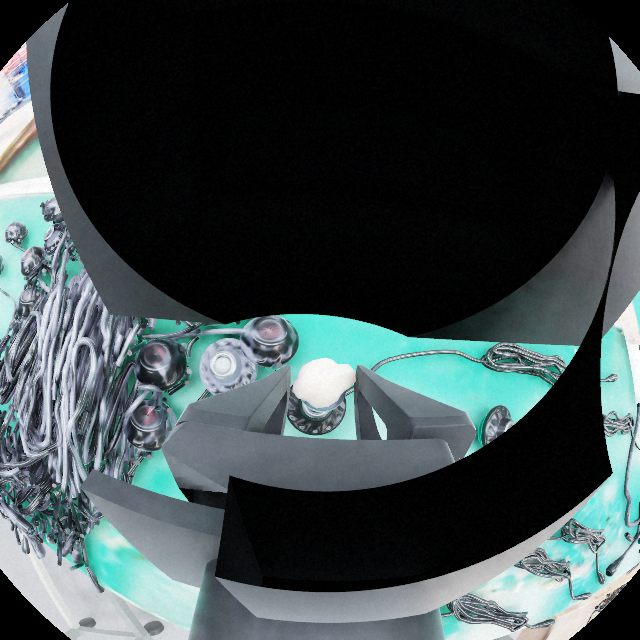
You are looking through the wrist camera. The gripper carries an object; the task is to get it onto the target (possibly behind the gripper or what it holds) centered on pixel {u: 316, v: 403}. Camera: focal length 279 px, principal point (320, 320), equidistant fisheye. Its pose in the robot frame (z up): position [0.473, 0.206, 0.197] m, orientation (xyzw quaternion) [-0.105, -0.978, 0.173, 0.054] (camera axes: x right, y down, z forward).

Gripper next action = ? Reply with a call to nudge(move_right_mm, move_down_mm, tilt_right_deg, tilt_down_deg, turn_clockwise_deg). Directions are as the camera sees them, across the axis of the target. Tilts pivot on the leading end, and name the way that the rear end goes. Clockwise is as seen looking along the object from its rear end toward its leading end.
nudge(-1.2, 6.5, 3, 4, 0)
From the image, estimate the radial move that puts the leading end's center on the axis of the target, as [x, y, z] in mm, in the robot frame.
[2.6, 6.1, 0.0]
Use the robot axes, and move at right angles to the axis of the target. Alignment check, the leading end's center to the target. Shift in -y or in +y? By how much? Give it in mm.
6 mm +y
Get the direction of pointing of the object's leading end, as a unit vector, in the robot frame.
[-0.03, 0.08, -1.00]
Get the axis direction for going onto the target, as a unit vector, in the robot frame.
[0.00, 0.00, -1.00]
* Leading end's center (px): (322, 388)
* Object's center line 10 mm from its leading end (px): (322, 385)
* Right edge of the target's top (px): (331, 404)
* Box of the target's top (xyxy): [301, 389, 331, 418]
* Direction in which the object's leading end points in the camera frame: [-0.02, 0.41, 0.91]
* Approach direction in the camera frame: [-0.07, 0.35, 0.93]
